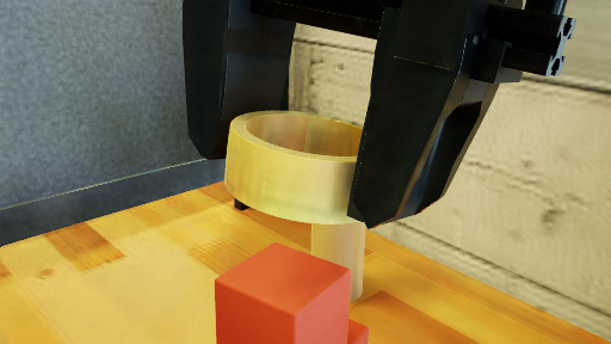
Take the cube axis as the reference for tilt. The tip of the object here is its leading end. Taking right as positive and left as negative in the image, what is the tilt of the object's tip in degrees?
-8°

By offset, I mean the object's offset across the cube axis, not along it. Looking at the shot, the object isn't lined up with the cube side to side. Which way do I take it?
Left

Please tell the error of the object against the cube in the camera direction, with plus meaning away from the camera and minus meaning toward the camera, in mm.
-13 mm

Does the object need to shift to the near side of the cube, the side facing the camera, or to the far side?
far

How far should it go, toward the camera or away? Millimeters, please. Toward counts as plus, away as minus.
-13 mm
